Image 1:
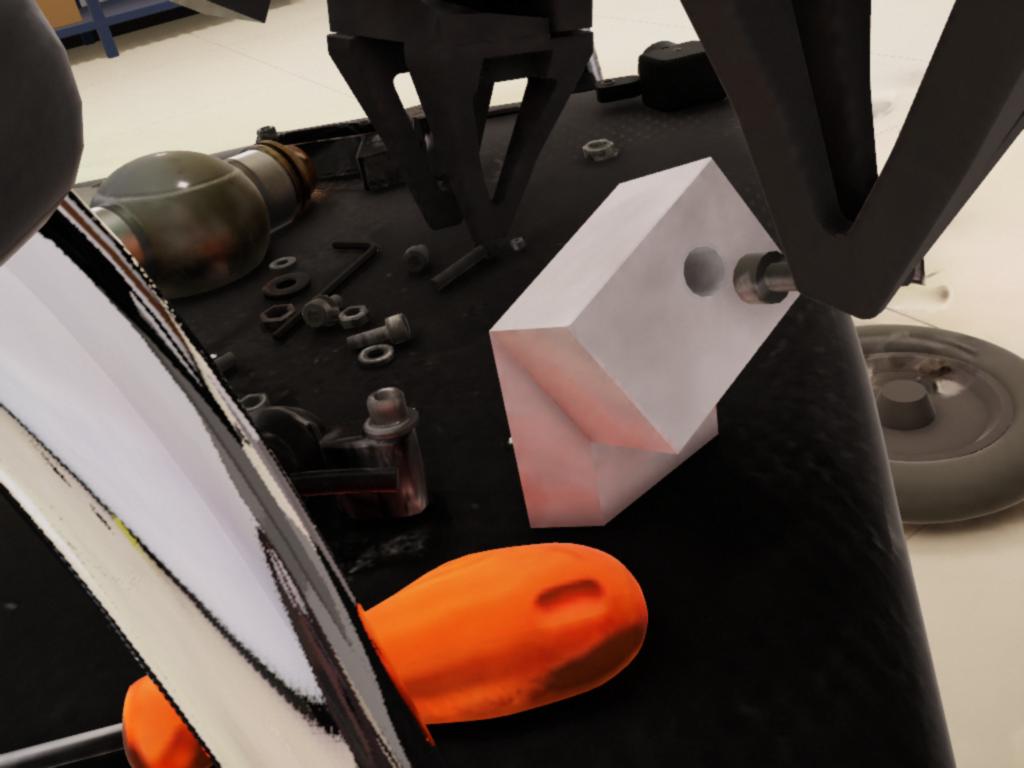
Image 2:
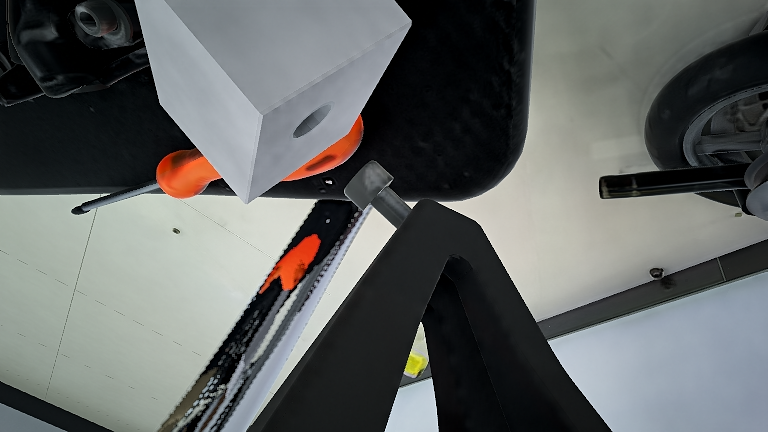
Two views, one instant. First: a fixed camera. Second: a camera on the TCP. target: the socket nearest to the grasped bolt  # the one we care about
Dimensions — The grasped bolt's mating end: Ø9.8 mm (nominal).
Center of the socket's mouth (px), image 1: (704, 271)
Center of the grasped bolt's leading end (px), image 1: (749, 278)
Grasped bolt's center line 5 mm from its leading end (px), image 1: (769, 277)
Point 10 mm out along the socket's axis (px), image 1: (737, 267)
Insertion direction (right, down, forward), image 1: [-0.45, -0.02, 0.89]
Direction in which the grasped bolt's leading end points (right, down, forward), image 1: [-0.56, -0.05, 0.83]
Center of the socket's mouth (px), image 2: (312, 121)
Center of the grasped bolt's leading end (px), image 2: (357, 175)
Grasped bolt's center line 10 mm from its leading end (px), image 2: (392, 207)
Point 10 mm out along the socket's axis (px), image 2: (343, 158)
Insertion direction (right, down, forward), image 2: [-0.65, -0.76, 0.00]
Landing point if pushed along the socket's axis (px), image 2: (314, 124)
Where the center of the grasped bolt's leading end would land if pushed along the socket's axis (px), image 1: (700, 284)

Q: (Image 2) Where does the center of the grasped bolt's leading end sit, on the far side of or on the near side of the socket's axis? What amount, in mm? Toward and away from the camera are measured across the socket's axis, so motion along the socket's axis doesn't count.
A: Far side, 2.8 mm

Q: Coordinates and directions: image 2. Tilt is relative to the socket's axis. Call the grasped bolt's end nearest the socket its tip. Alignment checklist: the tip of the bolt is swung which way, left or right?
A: left

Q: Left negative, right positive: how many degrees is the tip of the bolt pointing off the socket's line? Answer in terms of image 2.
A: -7°
